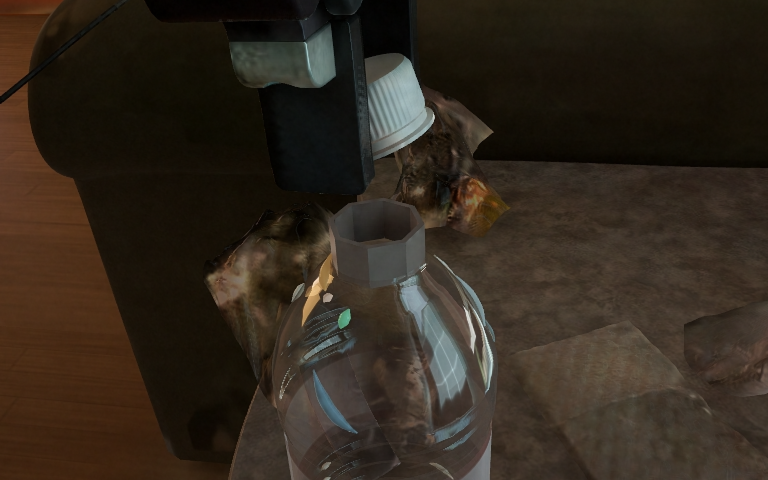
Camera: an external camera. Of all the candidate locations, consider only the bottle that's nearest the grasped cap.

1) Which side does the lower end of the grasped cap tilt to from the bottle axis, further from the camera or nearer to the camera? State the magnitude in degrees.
nearer, 7°
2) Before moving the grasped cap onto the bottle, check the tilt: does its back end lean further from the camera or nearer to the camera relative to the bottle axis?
further
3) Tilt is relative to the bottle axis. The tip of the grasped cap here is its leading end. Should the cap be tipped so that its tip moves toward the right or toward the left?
Its tip should move toward the left.
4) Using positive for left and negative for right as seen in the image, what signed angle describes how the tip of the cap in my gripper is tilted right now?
-18°
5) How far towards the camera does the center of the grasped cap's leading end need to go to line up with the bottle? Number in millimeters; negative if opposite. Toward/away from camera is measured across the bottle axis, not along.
0
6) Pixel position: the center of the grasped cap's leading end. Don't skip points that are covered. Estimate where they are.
(373, 139)
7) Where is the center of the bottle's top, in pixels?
(375, 221)
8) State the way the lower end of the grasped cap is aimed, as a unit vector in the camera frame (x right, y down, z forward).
[0.35, 0.84, 0.42]
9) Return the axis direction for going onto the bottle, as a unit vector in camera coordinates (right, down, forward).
[0.05, 0.84, 0.54]
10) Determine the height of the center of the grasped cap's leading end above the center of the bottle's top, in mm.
23 mm
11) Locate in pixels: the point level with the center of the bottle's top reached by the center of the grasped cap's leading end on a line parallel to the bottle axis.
(378, 222)
